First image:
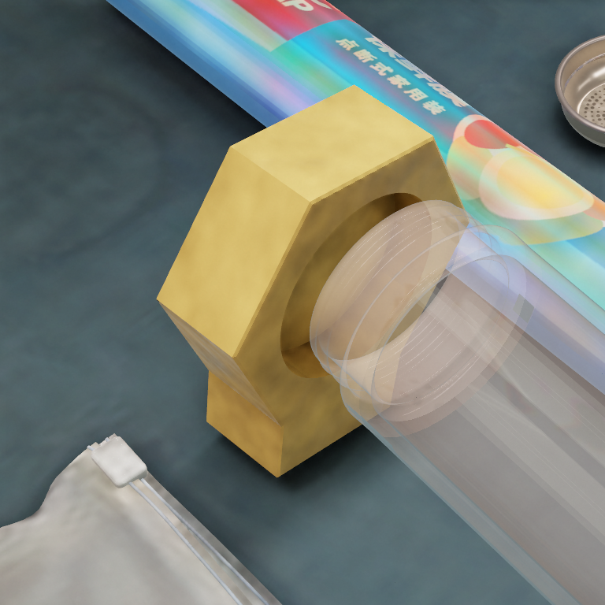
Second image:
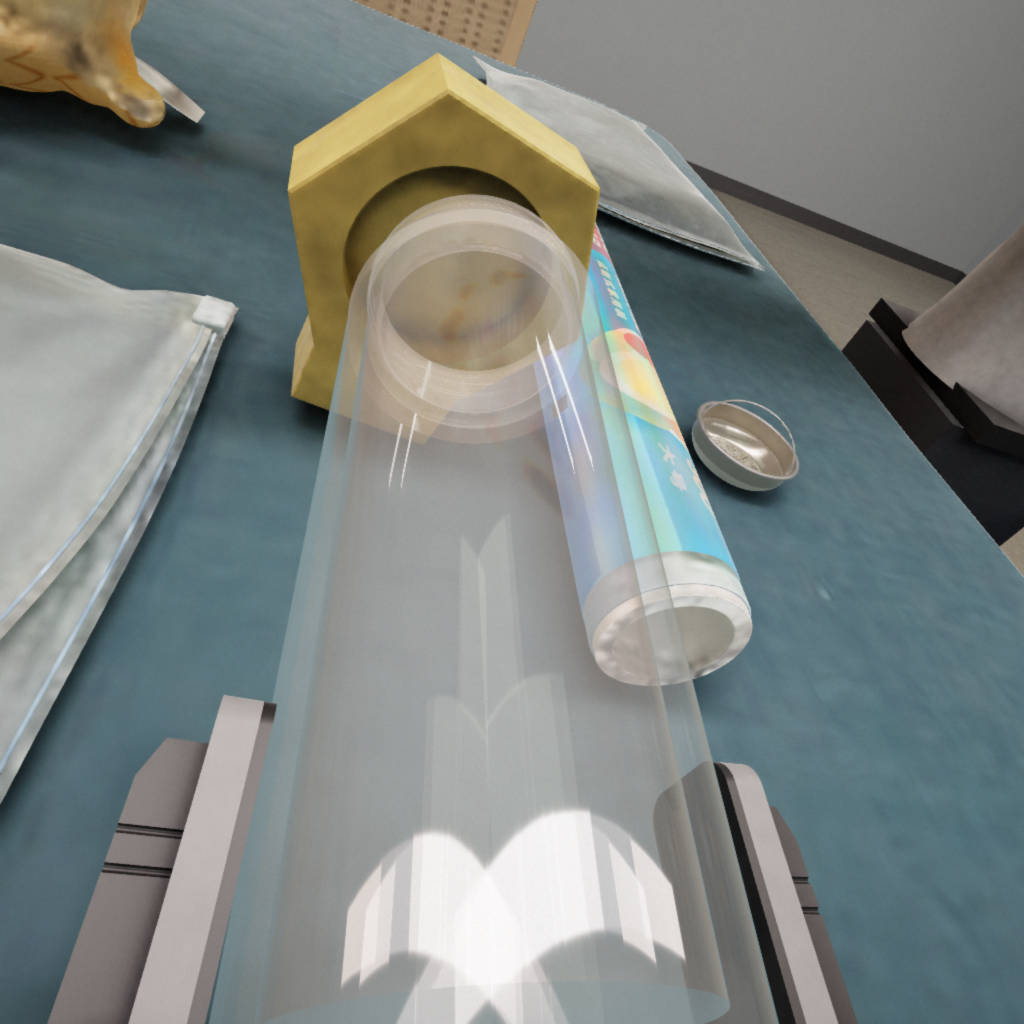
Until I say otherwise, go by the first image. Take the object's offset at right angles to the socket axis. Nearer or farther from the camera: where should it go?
nearer
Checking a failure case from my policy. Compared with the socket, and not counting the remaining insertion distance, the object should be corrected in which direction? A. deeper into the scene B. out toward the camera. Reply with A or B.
B
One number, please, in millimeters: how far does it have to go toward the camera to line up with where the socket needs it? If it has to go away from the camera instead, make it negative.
+5 mm
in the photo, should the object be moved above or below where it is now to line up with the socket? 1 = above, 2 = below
2
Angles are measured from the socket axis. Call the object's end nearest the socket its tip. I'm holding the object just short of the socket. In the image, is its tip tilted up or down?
Up
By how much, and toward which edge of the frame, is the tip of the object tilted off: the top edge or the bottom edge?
6° toward the top edge
